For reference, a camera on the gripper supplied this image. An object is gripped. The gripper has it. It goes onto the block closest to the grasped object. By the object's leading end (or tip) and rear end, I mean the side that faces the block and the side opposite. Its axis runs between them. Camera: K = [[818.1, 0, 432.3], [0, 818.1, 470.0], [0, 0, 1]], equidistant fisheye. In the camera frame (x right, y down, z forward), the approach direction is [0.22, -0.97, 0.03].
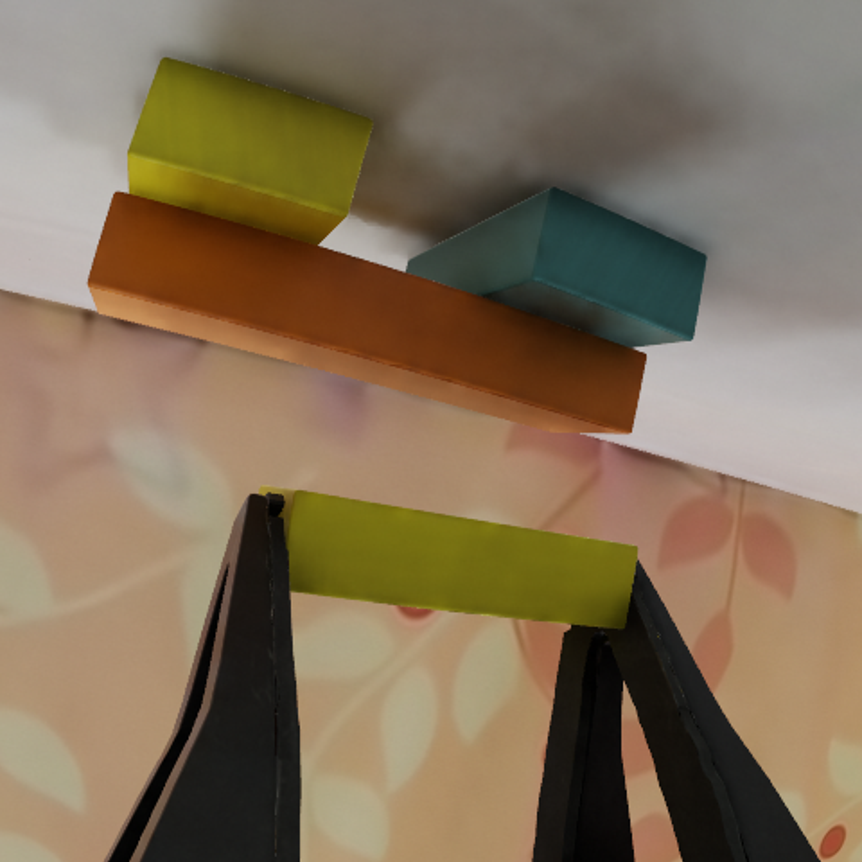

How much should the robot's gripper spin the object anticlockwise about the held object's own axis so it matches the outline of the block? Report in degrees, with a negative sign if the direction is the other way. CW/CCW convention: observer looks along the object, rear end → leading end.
+1.3

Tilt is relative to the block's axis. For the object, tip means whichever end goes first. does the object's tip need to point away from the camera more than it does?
no

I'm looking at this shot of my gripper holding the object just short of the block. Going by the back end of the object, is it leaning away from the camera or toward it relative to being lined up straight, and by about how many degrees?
Toward the camera, 1.9°

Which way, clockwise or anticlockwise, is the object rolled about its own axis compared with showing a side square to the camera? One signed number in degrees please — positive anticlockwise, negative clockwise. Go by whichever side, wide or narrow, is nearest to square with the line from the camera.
-23.3

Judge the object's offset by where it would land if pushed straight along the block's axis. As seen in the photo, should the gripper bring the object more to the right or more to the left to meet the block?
It should bring it more to the left.

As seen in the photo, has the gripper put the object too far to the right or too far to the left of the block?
It has put it too far to the right.

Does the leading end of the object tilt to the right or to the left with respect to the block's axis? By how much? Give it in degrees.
3.5 deg left

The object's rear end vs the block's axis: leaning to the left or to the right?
right

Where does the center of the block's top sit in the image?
(359, 370)

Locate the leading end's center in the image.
(447, 515)

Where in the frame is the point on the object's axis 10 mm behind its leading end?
(437, 574)

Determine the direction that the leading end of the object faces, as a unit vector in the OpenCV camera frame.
[0.16, -0.99, 0.06]

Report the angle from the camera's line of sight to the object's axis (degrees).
89.6

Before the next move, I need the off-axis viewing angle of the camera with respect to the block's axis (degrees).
82.7

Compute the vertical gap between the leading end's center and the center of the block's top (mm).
19.9

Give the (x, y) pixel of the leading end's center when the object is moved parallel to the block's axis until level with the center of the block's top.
(473, 399)

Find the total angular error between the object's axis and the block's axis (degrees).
4.0
